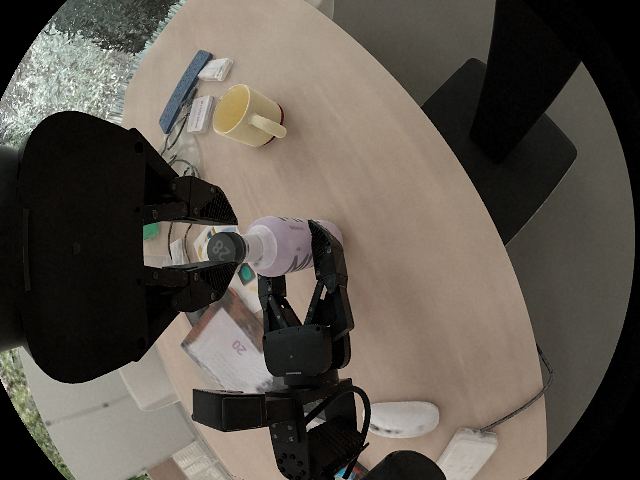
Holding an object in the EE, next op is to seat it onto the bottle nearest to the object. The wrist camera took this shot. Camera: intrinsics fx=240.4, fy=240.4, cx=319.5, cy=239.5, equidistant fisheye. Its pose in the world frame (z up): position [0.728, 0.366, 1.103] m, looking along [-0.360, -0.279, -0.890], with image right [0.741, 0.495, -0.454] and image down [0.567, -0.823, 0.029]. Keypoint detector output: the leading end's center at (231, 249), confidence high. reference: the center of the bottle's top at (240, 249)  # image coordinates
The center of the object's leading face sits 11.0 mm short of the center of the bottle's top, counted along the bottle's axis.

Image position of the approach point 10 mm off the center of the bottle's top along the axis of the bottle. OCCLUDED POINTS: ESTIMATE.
(232, 249)
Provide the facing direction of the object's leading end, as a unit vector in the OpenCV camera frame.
[0.18, 0.00, 0.98]
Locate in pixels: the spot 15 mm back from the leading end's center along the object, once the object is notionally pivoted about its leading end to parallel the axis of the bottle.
(218, 250)
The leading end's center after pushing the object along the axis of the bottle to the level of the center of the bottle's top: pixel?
(240, 248)
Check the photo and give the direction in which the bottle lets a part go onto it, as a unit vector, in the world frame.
[0.00, 0.00, -1.00]
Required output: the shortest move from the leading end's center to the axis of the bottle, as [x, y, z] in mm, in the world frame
[0.5, 0.3, 0.0]
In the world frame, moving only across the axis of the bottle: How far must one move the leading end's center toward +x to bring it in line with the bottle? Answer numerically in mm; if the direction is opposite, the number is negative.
0.5
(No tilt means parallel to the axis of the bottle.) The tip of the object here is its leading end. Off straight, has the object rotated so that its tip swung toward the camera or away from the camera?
Away from the camera
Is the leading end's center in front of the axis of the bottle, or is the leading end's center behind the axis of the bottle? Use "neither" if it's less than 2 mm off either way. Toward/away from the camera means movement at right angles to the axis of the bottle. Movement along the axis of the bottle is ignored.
neither
